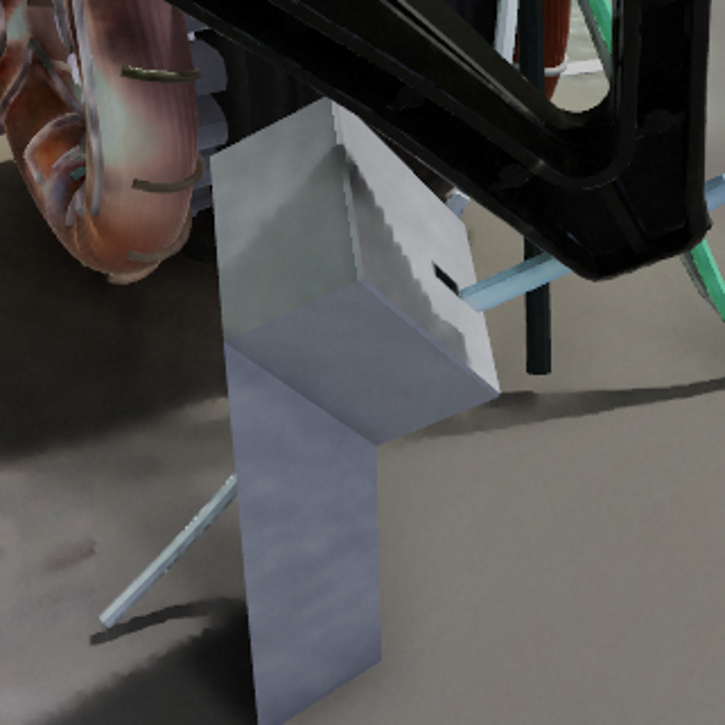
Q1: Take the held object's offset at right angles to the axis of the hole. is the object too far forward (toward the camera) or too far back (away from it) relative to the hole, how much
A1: too far forward, 4.4 mm

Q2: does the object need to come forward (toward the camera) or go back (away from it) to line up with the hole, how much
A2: back, 4.4 mm

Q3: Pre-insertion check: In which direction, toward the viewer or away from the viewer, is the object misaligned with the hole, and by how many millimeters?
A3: Toward the viewer, 4.4 mm

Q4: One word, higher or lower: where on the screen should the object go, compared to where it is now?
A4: higher

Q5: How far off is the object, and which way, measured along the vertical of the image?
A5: 3.3 mm toward the bottom
